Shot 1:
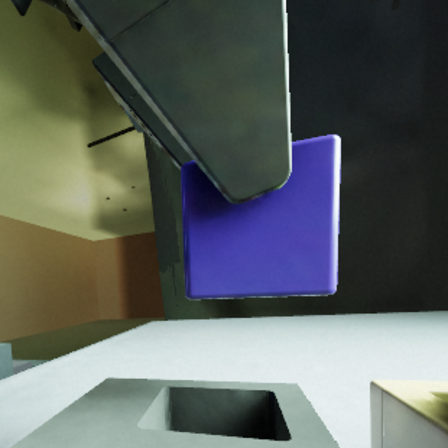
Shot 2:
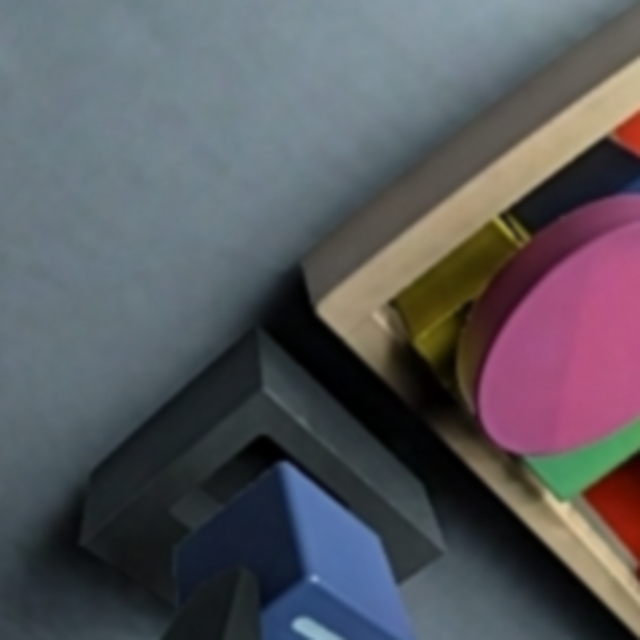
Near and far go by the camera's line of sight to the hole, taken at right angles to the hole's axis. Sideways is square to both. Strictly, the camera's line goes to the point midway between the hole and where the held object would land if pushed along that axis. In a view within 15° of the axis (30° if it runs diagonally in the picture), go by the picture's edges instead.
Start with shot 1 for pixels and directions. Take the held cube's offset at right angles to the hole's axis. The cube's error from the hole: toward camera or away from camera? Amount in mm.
Away from camera, 8.8 mm.
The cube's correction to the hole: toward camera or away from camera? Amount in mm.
Toward camera, 8.8 mm.
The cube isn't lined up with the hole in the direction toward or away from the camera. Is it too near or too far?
Too far
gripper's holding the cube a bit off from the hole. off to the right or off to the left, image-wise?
to the right
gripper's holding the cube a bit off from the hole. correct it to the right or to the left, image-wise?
to the left
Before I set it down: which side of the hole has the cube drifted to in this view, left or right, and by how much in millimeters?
Right, 10.3 millimeters
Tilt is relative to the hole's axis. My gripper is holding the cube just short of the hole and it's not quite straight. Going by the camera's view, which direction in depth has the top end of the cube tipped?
Toward the camera
